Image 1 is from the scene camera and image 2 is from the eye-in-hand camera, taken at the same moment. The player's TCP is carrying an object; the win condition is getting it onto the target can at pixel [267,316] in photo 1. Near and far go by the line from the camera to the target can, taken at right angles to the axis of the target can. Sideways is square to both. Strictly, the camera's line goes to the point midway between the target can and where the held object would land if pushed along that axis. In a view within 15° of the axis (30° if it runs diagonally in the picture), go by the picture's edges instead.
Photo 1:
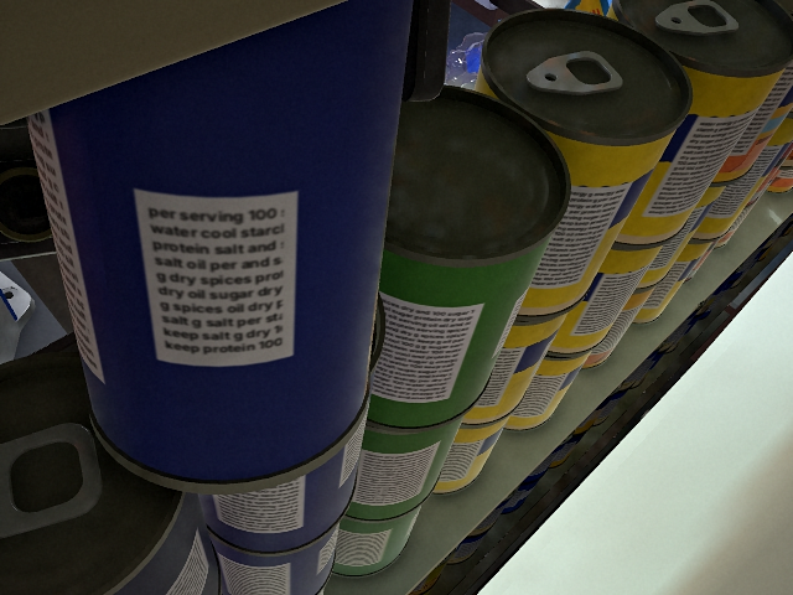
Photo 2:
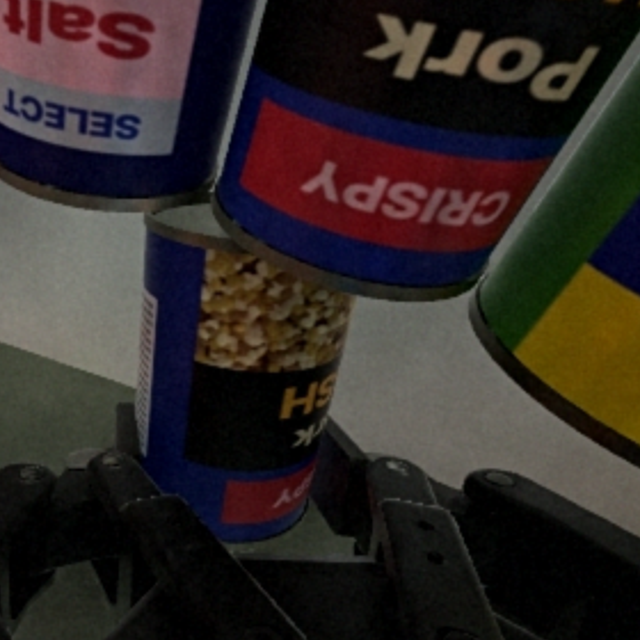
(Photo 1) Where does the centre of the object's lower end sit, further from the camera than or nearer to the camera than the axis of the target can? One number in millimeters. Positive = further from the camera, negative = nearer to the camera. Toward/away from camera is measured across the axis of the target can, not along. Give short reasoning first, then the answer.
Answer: Photo 1: leading end at x=234, y=380, target can at x=267, y=316
Photo 2: leading end at x=256, y=212, target can at x=339, y=227
Let g be the gap along the axis, d the offset away from photo 1's camera, and s the offset to the right in photo 1
s ≈ -7.4 mm
In photo 1 it looks -12.5 mm out along the axis: 0.59 g + 0.81 d + 0.03 s = -12.5
In photo 2 it looks 2.1 mm out along the axis: 0.92 g + 0.29 d - 0.25 s = 2.1
Solving: g = 6.6 mm, d = -19.9 mm
Answer: -19.9

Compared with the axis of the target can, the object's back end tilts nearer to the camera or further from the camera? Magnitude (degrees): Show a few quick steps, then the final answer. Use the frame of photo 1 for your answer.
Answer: If it were straight, the object would be seen about 31° from end-on
It's seen about 45° from end-on
Its back end leans 45 - 31 = 14° further from the camera, so its leading end points nearer to the camera
Answer: 14° further

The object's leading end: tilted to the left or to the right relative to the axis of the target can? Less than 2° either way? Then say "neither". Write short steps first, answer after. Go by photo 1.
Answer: Leading end at x=234, y=380
50 mm back along its center line: x=224, y=146
If it were straight, that would be at x=217, y=195
The difference has a component of 8.2 px to the right
At about 7.07 px/mm, that's 8.2 / 7.07 = 1.2 mm
Its back end leans asin(1.2 / 50) = 1° that way, so its leading end points to the left
Answer: neither
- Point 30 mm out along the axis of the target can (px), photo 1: x=265, y=222
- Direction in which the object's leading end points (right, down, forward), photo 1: [-0.11, 0.78, 0.61]
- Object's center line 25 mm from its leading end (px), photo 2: x=241, y=310
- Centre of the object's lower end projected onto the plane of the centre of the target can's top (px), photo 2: x=264, y=186
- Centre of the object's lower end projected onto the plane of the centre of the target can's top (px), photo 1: x=236, y=397
